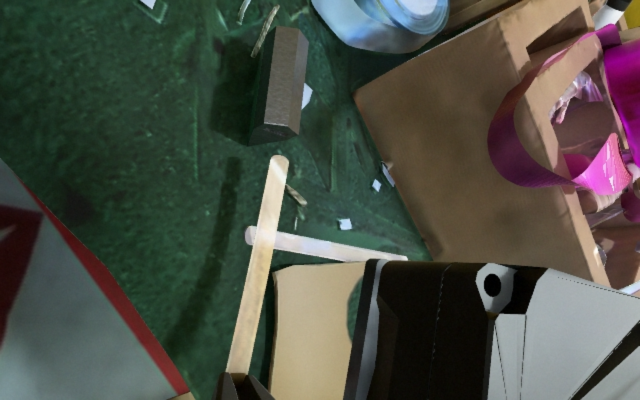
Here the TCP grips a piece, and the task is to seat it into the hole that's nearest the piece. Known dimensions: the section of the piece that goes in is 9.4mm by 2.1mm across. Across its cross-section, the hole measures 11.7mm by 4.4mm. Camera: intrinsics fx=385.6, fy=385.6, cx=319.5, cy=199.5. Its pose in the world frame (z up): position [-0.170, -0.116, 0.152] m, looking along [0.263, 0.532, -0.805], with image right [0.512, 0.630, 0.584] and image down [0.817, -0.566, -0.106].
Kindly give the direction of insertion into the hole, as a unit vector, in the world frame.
[-0.70, 0.72, 0.00]
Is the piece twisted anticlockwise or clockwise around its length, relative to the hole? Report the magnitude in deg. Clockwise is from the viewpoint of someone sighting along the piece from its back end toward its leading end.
anticlockwise, 22.9°
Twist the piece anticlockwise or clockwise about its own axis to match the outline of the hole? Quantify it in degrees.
clockwise, 22.9°
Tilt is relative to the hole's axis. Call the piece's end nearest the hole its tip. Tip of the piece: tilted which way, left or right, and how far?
4.8° to the right
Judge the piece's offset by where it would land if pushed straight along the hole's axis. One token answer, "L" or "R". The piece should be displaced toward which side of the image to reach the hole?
L
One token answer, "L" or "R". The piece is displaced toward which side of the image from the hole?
R
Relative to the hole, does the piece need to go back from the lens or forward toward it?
Forward toward the lens, 3.0 mm.
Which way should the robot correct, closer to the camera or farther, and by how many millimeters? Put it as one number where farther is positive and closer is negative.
-3.0 mm
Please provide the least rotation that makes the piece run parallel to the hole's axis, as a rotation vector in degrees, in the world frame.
[1, 1, 6]
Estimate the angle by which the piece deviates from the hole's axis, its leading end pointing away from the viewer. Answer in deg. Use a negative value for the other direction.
3.4
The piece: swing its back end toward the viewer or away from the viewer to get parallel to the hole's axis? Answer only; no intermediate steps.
away
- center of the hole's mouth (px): [275, 132]
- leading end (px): [280, 156]
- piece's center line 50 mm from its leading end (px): [258, 260]
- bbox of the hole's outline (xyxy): [262, 127, 288, 136]
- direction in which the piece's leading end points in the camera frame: [0.17, -0.95, 0.26]
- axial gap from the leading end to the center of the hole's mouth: 10.4 mm
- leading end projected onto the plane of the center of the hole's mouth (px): [283, 135]
